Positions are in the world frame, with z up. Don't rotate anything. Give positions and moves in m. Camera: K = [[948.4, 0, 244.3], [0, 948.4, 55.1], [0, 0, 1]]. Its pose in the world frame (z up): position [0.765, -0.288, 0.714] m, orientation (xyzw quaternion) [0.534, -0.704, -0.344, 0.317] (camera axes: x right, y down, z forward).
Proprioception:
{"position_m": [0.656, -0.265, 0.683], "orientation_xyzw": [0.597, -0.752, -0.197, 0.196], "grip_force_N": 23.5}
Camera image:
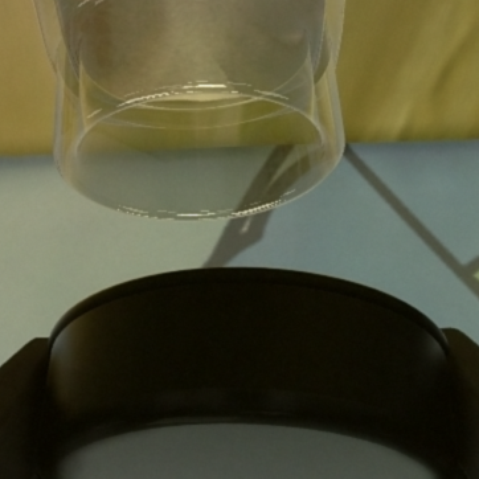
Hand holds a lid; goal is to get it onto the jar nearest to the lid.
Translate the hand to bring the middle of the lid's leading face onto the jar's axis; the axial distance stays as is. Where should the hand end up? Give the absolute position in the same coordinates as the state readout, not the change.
[0.653, -0.260, 0.683]
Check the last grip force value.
23.5 N
